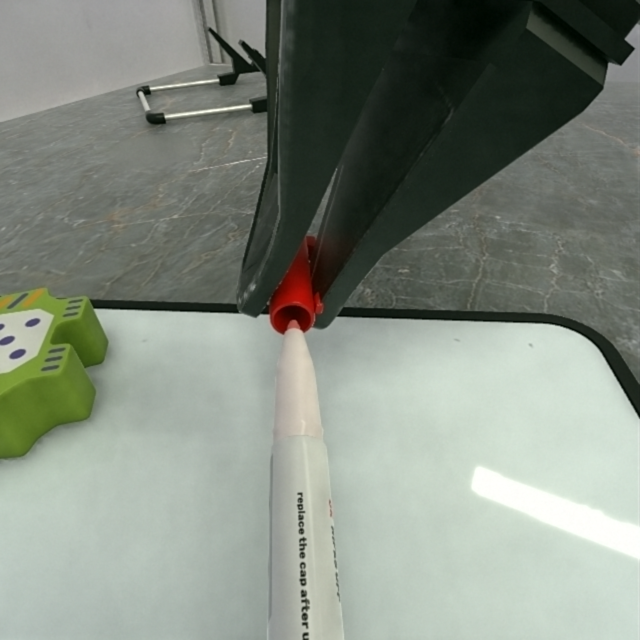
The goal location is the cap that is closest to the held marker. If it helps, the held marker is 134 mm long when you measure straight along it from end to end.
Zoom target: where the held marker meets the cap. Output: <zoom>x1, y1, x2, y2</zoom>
<zoom>220, 260, 380, 420</zoom>
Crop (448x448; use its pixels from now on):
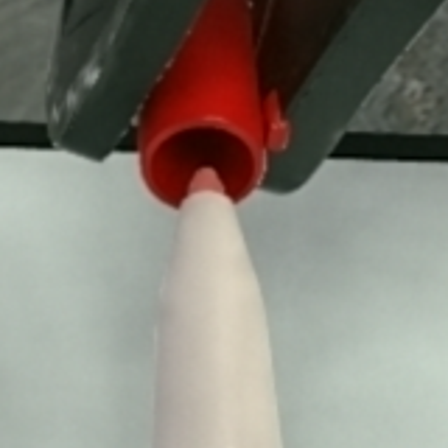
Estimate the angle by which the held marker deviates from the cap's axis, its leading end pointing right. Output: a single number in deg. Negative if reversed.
1
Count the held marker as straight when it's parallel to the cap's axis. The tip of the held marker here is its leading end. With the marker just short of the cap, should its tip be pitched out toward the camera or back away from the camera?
Back away from the camera
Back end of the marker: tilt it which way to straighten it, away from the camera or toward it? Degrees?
Toward the camera, 4°
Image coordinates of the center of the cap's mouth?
(202, 167)
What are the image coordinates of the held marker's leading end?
(206, 172)
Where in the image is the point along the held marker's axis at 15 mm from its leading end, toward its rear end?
(211, 313)
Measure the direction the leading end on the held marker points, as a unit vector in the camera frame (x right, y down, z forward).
[-0.07, -0.69, 0.72]
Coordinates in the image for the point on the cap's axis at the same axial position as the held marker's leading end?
(202, 170)
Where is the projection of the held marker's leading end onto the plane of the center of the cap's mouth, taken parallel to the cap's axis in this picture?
(205, 169)
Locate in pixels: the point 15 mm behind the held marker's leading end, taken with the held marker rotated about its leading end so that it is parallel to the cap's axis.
(214, 303)
